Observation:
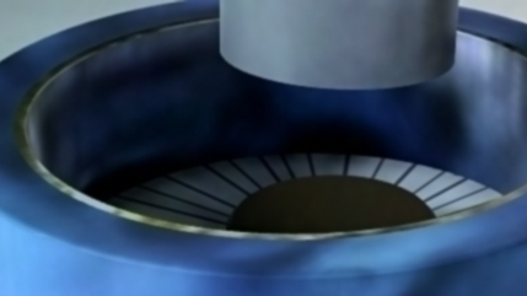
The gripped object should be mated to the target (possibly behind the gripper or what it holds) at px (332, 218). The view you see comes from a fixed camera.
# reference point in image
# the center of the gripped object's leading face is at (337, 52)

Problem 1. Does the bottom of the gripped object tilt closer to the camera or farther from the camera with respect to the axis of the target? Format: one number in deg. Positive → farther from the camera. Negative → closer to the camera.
-5
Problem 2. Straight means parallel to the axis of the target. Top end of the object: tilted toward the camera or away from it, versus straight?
Away
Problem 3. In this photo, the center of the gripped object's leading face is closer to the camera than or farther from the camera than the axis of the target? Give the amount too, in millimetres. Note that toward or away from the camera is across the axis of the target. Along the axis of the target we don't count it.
4.1 mm farther
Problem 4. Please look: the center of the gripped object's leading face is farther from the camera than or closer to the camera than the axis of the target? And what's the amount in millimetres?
4.1 mm farther
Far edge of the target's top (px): (332, 171)
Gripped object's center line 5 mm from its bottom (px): (339, 16)
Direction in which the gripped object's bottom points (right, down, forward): [-0.06, 0.89, 0.45]
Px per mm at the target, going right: 7.2
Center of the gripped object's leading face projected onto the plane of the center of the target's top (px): (339, 204)
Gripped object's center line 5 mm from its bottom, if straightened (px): (337, 16)
